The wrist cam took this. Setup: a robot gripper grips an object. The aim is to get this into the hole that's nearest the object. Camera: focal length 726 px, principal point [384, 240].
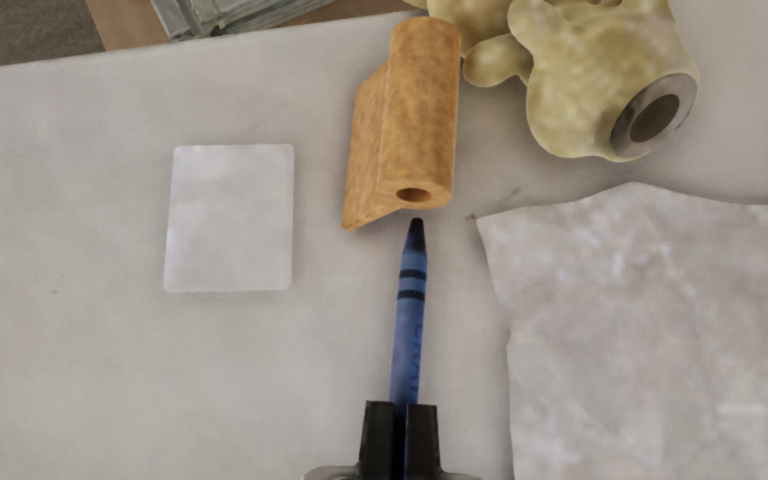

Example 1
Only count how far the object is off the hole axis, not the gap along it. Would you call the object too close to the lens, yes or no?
No

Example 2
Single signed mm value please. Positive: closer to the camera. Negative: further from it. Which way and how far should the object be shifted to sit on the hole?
8.2

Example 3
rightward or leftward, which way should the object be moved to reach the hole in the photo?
leftward

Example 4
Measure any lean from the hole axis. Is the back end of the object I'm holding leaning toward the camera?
Yes.

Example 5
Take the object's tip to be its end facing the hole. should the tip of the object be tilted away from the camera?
no
